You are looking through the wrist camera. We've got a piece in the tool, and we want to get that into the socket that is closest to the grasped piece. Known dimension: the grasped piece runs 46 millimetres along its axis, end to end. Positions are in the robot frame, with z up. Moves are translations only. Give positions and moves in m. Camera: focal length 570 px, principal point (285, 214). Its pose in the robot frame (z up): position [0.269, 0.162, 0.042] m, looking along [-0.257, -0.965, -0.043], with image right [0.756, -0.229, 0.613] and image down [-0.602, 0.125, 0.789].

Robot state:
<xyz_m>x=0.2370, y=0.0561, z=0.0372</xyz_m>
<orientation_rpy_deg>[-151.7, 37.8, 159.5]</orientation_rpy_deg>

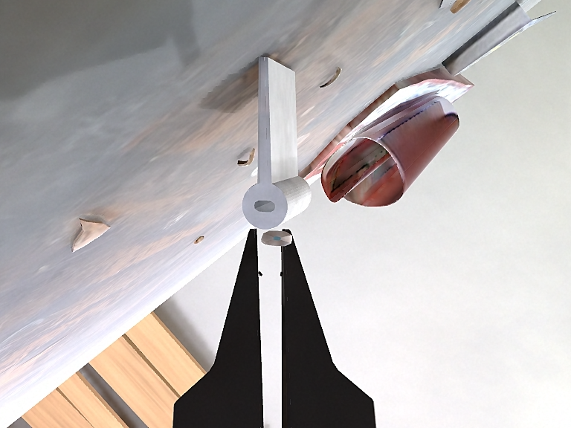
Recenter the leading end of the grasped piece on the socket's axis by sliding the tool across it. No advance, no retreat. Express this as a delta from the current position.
x=-0.0030, y=0.0000, z=-0.0086
